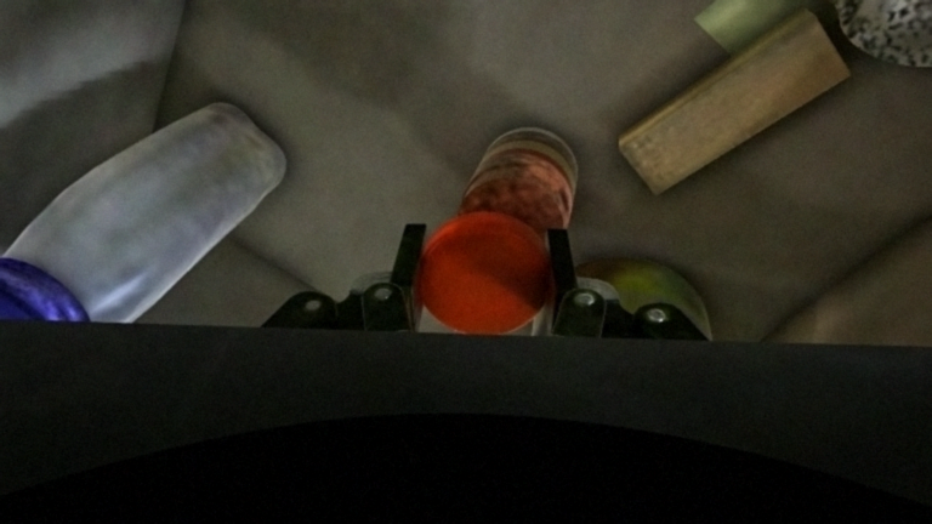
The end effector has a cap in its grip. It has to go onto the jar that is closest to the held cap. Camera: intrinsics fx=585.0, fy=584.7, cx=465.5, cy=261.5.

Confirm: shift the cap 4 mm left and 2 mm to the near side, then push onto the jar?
Not yet. That move goes the wrong way. Tilt the cap's tail end 8 deg left and 2 deg to the far side, pivoting on its leading end. Move the cap 4 mm right and 2 mm to the near side. Then guide it straight on.
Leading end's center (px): (484, 268)
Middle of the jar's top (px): (509, 226)
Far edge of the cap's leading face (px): (470, 318)
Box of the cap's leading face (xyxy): [420, 211, 549, 319]
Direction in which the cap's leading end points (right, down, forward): [0.06, -0.54, 0.84]
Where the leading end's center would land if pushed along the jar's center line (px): (497, 227)
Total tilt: 8 deg
